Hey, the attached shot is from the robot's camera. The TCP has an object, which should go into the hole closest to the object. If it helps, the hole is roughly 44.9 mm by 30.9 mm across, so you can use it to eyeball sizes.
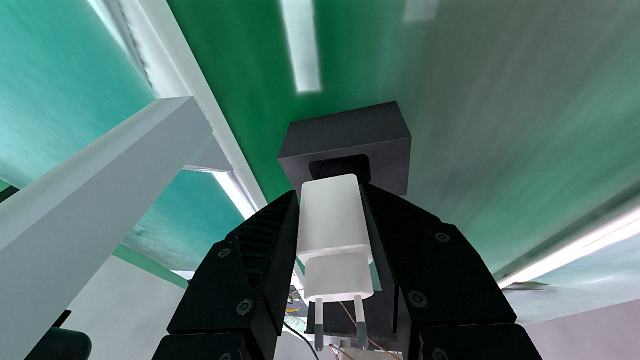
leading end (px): (331, 188)
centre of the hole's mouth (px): (340, 173)
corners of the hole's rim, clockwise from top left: (306, 162), (368, 152), (371, 183), (317, 189)
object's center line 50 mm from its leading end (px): (335, 255)
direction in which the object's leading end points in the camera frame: [-0.01, -0.71, 0.71]
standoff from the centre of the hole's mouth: 13.3 mm
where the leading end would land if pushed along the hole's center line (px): (331, 175)
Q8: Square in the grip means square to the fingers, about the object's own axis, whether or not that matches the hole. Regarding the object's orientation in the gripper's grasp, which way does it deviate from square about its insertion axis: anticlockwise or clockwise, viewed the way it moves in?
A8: Anticlockwise
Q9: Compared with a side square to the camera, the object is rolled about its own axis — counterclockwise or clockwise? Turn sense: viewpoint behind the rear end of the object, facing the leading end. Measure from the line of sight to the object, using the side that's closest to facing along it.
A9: counterclockwise
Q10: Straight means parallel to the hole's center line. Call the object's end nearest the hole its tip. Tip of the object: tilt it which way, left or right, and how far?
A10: 5° to the right
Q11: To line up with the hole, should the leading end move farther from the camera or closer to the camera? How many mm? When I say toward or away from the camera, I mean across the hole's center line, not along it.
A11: closer, 3.1 mm
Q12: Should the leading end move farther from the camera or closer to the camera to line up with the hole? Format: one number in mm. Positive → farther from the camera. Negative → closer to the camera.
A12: -3.1
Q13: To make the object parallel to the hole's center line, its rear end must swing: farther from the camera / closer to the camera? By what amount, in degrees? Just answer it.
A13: farther, 1°
